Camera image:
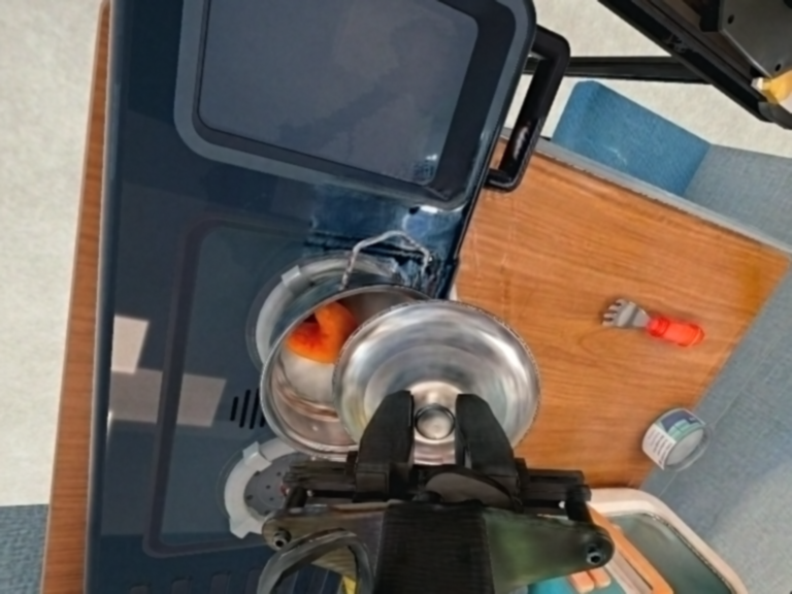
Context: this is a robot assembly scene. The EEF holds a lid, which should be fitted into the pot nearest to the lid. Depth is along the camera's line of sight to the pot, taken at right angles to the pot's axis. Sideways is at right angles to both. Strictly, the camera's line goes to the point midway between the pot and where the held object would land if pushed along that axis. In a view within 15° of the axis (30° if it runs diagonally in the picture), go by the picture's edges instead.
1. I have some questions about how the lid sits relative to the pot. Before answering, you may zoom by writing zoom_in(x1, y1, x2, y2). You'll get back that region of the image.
zoom_in(130, 130, 550, 550)
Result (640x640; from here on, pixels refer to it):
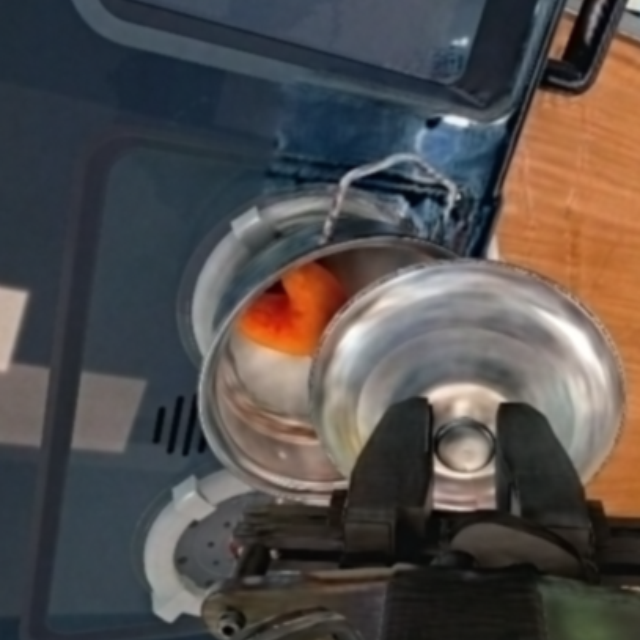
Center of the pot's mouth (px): (362, 379)
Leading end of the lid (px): (464, 401)
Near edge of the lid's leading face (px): (407, 264)
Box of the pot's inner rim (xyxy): [203, 241, 499, 497]
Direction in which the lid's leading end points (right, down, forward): [0.08, -0.37, 0.92]
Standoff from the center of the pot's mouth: 21.2 mm
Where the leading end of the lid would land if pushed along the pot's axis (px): (438, 361)
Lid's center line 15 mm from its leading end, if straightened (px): (486, 433)
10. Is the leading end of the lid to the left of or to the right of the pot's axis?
Right
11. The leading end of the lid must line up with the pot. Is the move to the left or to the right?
Left
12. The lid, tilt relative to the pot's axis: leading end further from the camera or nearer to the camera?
Further
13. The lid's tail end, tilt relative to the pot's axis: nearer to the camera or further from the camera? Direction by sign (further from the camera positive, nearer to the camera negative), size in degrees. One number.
-16
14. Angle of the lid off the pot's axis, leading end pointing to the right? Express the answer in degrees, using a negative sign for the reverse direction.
20
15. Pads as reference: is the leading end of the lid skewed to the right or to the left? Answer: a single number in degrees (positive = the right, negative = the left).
0
